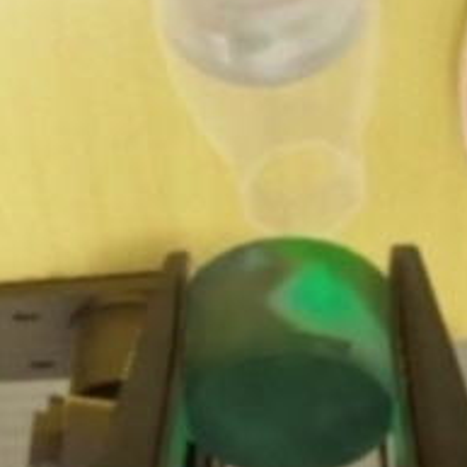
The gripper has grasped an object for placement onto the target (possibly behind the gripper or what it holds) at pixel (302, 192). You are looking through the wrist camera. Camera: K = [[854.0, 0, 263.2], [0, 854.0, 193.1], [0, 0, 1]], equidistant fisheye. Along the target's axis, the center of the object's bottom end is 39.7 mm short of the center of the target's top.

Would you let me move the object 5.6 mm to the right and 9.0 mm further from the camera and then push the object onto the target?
No. Tilt the object's tail end 5° to the right, pivoting on its leading end. Then make that move, and slide it straight on.
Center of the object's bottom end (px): (288, 319)
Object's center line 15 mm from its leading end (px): (289, 400)
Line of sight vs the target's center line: 39°
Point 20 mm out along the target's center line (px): (316, 265)
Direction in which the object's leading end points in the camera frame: [0.01, -0.61, 0.79]
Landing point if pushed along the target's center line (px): (266, 159)
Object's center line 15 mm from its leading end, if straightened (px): (299, 400)
